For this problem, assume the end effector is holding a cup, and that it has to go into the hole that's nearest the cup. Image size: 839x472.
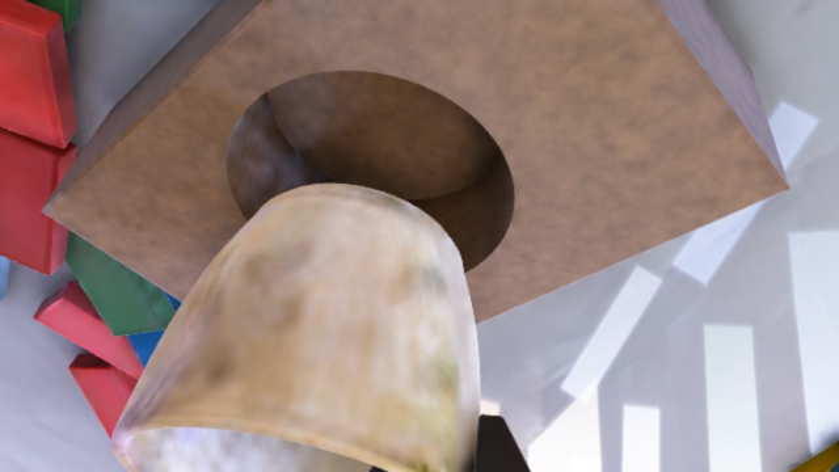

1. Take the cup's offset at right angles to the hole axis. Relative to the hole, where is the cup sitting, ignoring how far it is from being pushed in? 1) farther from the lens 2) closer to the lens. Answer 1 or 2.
1
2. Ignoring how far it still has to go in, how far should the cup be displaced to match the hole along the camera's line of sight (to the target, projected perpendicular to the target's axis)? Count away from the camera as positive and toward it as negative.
-3 mm
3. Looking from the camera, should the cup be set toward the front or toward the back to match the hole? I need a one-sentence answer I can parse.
It should be set toward the front.
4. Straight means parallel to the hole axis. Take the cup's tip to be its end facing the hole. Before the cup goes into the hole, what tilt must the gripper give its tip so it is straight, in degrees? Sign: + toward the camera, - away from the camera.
-9°
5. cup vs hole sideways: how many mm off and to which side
1 mm, right
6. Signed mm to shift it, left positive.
1 mm
